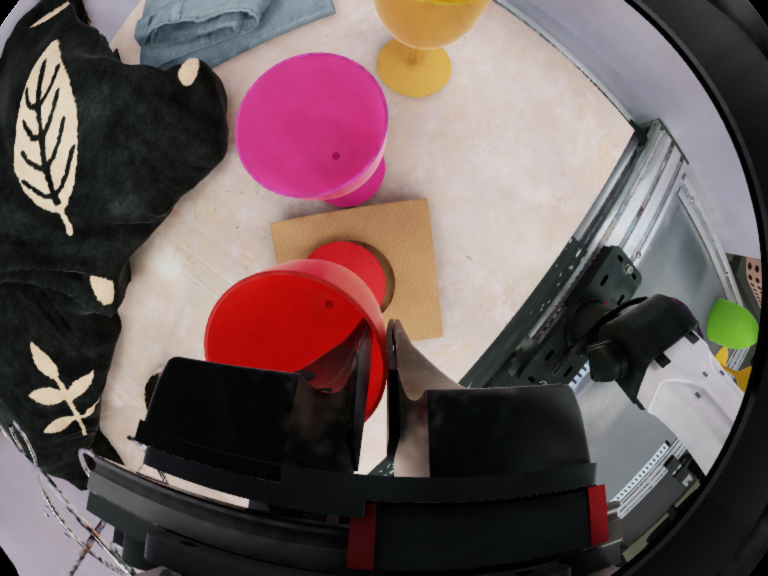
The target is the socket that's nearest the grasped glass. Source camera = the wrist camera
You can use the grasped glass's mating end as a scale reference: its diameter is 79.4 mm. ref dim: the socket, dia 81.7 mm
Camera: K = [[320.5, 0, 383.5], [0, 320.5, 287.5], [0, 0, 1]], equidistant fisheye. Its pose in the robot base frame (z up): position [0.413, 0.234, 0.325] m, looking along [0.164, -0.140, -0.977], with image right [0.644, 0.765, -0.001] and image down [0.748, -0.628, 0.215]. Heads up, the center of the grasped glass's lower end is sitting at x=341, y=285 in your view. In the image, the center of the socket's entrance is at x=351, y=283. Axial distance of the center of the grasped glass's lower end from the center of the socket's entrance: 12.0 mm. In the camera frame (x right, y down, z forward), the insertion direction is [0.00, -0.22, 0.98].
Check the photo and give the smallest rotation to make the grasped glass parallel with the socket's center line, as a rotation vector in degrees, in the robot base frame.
[0, 0, 0]
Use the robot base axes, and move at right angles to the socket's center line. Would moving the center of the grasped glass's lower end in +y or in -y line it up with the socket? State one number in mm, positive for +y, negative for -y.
5.2
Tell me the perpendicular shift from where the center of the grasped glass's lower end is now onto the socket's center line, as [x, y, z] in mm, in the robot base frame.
[6.0, 5.2, 0.0]
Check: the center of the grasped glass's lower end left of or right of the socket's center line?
left
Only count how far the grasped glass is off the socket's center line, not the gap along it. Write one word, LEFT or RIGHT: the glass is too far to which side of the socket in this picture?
LEFT
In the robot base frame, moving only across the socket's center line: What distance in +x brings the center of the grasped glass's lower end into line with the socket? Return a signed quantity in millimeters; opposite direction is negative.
6.0
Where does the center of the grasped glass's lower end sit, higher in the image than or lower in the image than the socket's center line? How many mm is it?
higher, 1.3 mm
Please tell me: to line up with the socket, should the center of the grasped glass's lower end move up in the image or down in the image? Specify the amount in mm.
down, 1.3 mm
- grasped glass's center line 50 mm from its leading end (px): x=332, y=299
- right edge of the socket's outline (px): x=395, y=283
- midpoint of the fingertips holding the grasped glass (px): x=380, y=314
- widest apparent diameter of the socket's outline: 86 px
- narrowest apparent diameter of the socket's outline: 84 px
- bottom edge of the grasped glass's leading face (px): x=343, y=326
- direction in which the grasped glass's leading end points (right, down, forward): [0.01, -0.22, 0.98]
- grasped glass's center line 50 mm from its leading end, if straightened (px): x=333, y=299
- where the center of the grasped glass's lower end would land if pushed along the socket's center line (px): x=343, y=282
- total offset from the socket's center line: 7.9 mm
